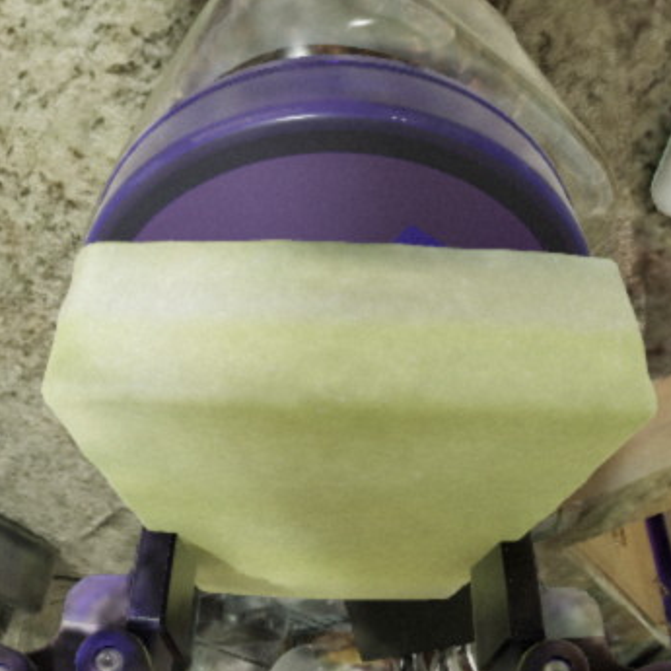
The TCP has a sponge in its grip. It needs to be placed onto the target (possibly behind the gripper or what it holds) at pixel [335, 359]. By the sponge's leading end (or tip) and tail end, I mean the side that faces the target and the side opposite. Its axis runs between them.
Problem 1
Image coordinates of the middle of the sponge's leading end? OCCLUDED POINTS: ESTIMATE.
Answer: (336, 440)
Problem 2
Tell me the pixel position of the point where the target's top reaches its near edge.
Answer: (334, 113)
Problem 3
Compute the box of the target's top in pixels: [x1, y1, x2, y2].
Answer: [75, 117, 595, 492]
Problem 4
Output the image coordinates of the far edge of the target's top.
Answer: (333, 493)
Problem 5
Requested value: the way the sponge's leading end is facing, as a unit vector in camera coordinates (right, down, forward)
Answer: [0.06, -0.86, 0.50]
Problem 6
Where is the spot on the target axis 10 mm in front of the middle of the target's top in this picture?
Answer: (335, 396)
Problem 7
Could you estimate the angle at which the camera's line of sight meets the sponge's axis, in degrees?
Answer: 66°
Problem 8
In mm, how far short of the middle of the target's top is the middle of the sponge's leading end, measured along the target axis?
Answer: 19.9 mm
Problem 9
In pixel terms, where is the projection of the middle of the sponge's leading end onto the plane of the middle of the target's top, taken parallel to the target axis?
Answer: (337, 364)
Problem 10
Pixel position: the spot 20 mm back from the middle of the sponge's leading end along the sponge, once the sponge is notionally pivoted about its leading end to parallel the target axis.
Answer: (334, 533)
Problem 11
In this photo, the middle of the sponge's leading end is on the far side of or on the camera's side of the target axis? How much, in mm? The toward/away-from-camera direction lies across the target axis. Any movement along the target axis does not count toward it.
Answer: far side, 1.5 mm
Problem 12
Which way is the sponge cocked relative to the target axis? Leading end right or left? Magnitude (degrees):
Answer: 0°
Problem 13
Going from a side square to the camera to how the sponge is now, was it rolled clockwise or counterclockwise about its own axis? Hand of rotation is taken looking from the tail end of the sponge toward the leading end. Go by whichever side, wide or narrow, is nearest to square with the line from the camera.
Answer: clockwise
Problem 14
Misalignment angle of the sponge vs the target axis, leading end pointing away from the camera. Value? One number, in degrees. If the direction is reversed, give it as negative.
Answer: -11
